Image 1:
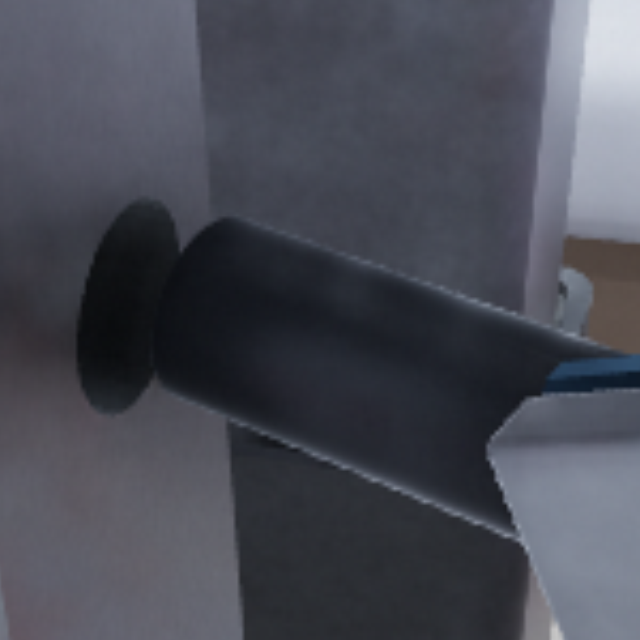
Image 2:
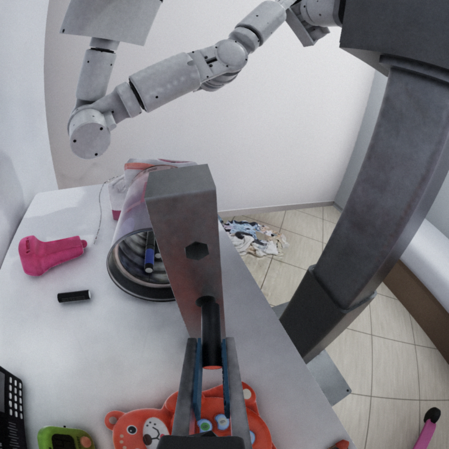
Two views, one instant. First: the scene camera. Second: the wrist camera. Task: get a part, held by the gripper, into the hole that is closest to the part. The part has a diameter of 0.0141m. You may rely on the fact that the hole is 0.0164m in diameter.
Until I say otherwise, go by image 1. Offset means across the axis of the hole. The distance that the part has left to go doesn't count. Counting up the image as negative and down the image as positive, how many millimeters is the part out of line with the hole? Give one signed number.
-1.5 mm

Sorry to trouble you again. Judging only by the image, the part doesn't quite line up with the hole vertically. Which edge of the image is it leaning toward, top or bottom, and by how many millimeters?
Top, 1.5 mm

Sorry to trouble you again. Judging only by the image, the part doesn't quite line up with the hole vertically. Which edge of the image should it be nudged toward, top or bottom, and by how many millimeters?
Bottom, 1.5 mm

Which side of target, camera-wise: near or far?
Far.

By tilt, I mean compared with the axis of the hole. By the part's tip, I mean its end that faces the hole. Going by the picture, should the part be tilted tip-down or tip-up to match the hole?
tip-down

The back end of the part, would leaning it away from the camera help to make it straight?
Yes
